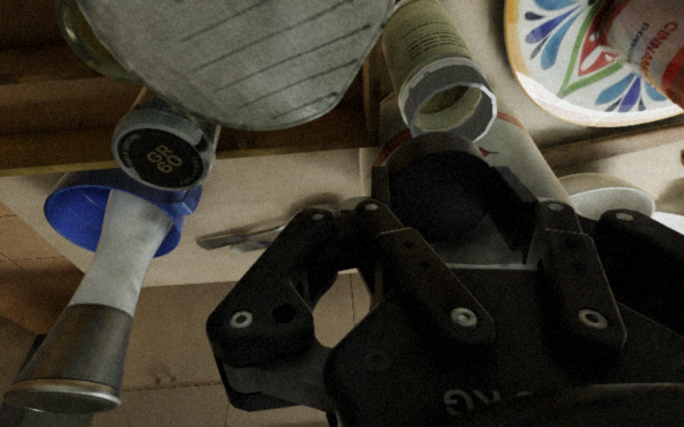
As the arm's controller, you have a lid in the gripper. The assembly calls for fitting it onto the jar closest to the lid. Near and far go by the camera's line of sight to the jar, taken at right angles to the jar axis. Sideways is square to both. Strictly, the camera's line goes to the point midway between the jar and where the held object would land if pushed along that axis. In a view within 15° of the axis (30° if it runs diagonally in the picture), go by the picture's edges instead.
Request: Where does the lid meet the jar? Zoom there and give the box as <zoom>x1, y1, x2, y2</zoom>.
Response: <zoom>270, 80, 490, 300</zoom>
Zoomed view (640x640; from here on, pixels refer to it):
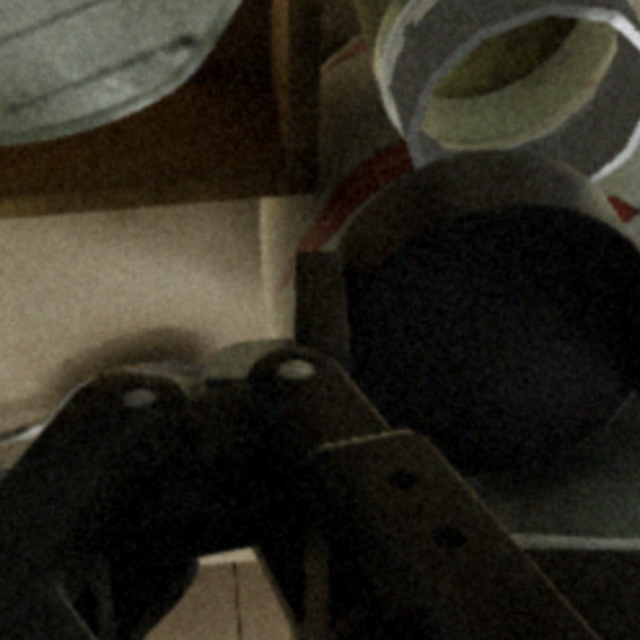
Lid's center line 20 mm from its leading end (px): (497, 355)
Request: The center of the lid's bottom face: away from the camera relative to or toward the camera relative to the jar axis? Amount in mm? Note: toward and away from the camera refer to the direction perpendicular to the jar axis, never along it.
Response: Away, 6 mm
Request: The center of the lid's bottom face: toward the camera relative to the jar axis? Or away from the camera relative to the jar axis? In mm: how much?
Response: Away, 6 mm
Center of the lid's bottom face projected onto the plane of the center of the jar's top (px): (438, 187)
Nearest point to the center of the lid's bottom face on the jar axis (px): (578, 223)
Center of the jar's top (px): (533, 121)
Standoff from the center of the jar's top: 27 mm
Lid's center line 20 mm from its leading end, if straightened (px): (500, 380)
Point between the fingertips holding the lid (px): (479, 301)
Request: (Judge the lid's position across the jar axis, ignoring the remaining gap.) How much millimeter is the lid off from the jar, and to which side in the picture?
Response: 19 mm to the left
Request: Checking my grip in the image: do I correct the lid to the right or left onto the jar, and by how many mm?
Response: Right, 19 mm
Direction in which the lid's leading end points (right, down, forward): [0.01, -0.57, 0.82]
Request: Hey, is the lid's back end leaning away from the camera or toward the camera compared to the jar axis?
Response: Toward
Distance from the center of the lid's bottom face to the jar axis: 20 mm
